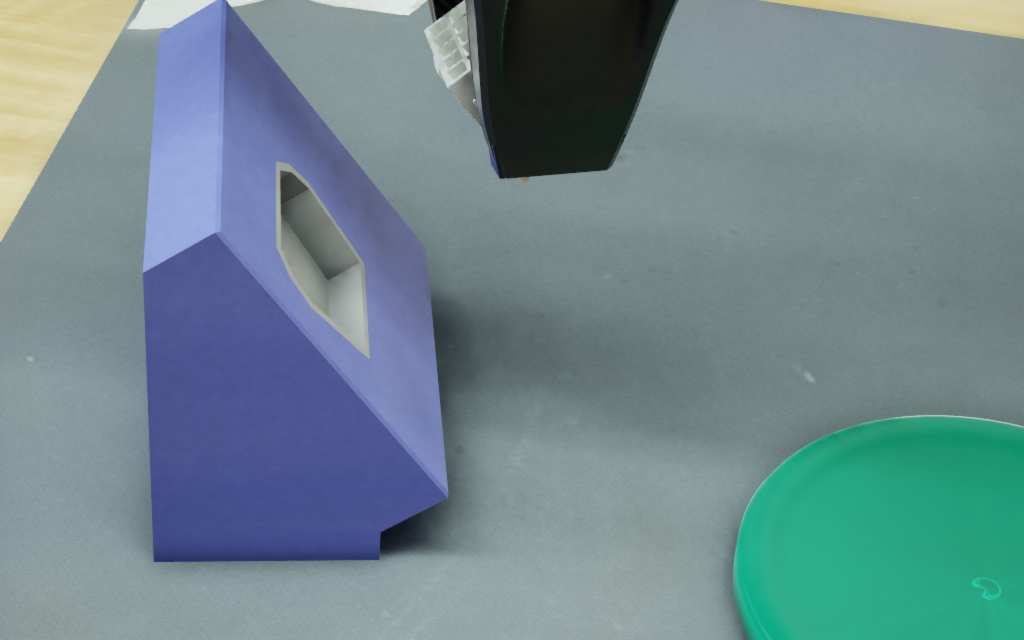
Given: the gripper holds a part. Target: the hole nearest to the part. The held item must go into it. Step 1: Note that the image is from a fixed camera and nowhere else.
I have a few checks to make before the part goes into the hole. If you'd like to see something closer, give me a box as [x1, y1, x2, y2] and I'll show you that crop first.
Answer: [180, 0, 750, 570]
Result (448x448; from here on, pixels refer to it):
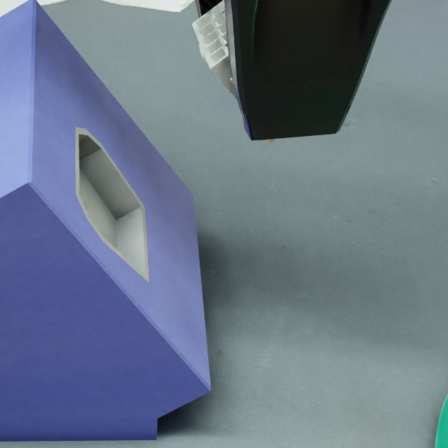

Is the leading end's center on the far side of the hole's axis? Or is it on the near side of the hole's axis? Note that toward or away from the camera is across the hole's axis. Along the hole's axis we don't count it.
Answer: far side

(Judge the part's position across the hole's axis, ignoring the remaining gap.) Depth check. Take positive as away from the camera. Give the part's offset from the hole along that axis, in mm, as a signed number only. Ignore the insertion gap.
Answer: +15

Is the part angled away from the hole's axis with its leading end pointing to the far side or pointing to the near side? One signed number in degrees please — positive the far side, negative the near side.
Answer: -5.6

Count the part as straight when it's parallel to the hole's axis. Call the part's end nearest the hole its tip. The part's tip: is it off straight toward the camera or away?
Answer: Toward, by 5.6°.

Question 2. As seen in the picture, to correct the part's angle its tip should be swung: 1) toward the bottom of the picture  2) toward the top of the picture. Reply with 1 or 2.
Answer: 2

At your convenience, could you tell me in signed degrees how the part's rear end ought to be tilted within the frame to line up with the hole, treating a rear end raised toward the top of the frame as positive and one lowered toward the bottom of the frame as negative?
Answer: -7.3°

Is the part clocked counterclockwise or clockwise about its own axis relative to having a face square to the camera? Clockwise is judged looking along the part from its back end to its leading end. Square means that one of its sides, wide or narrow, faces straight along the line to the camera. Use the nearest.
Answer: counterclockwise

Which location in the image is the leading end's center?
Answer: (227, 85)

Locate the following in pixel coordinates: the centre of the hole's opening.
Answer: (111, 202)

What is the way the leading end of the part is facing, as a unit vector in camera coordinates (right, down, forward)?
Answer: [-0.80, 0.57, 0.18]

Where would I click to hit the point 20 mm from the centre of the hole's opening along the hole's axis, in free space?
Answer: (188, 160)

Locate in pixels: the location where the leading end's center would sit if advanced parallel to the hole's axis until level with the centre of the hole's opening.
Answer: (107, 152)

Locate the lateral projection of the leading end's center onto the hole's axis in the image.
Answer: (236, 134)

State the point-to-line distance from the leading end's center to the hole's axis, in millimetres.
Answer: 18

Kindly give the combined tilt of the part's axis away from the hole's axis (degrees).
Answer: 9.2
